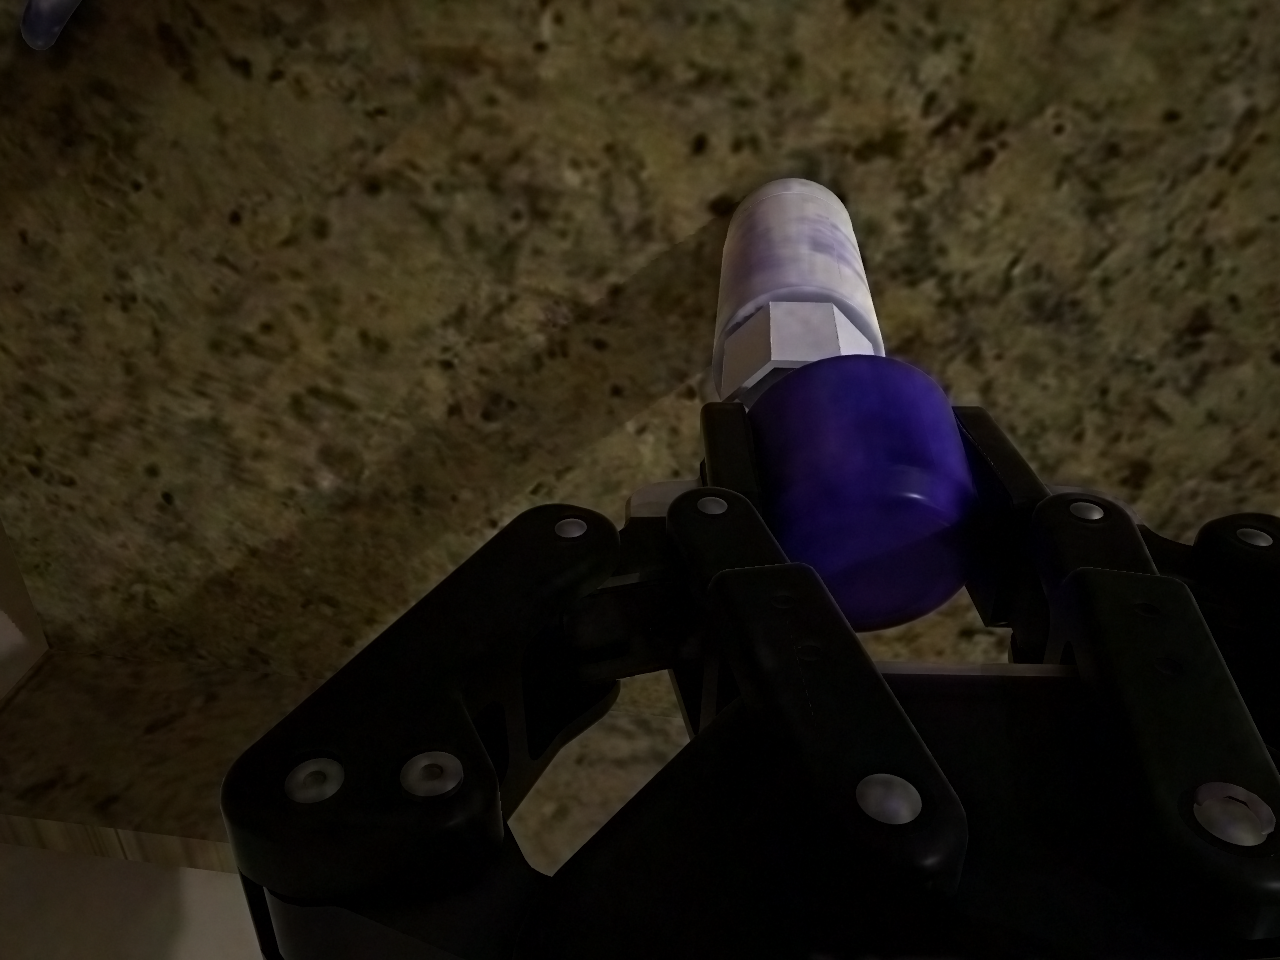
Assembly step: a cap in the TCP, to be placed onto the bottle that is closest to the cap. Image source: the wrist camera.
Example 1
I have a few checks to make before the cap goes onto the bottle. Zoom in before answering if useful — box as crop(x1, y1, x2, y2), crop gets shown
crop(560, 220, 1020, 680)
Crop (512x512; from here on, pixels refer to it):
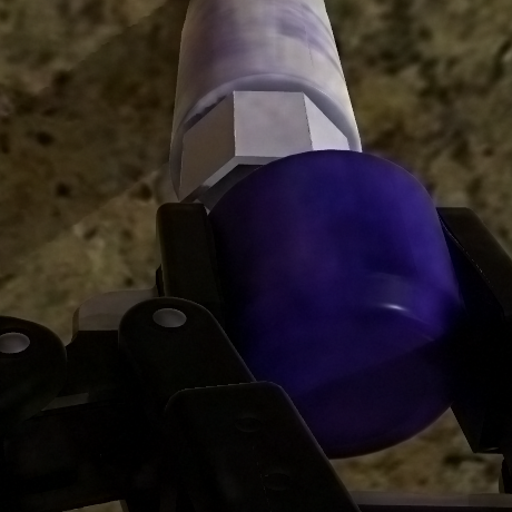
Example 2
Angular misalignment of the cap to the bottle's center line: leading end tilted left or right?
Left
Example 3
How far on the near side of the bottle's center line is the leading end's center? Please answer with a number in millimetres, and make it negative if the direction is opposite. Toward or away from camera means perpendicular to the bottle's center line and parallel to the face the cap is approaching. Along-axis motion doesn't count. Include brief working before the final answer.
Leading end at [315, 237], bottle at [268, 239]
Gap along the axis ≈ 6.7 mm
Pushed straight on, it lands at [311, 217]
Its miss has a component of 16.8 px to the near side
Scale that way ≈ 5.43 px/mm
Offset = 16.8 / 5.43 = 3.1 mm
=> 3.1
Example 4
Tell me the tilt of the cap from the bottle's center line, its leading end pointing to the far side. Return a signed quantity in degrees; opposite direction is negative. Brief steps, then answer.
Leading end at [315, 237]
30 mm back along its center line: [346, 387]
If it were straight, that would be at [332, 349]
The difference has a component of 42.7 px to the far side
At about 6.08 px/mm, that's 42.7 / 6.08 = 7.0 mm
Its back end leans asin(7.0 / 30) = 13° that way, so its leading end points to the near side
=> -13
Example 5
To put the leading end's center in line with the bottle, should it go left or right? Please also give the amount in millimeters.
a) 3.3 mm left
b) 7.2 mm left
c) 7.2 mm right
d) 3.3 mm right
b
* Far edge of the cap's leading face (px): [321, 317]
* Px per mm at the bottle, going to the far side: 5.4
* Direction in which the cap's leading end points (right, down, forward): [0.01, -0.71, 0.71]
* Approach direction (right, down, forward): [0.10, -0.53, 0.84]
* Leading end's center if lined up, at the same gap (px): [270, 260]
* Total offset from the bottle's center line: 7.9 mm
